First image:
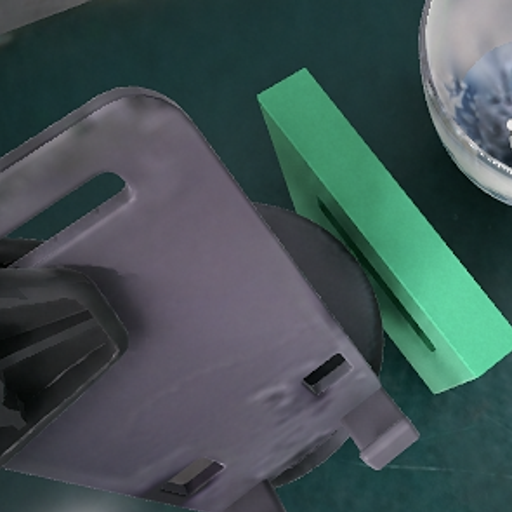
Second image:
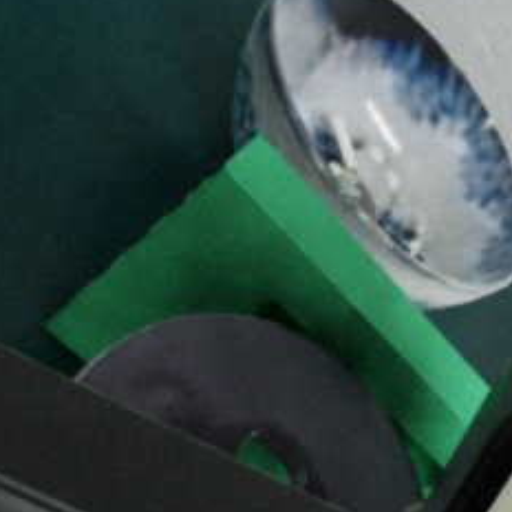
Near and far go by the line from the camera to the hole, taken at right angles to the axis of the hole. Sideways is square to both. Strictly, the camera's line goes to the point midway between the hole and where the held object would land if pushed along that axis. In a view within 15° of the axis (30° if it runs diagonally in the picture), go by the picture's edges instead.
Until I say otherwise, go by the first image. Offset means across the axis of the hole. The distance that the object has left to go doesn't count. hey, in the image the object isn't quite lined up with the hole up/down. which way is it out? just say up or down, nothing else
up
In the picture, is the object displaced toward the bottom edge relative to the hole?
No
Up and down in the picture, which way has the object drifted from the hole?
Up
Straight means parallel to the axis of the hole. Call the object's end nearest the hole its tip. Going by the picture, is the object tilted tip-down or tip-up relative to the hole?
tip-up
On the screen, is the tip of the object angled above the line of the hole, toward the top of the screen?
Yes
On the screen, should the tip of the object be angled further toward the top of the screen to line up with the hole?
No
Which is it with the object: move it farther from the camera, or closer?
Move it farther from the camera, 4.5 mm.
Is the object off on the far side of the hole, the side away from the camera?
No
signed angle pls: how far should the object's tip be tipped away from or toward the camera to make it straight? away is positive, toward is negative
+4°
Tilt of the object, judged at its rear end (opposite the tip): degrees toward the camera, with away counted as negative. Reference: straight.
-4°
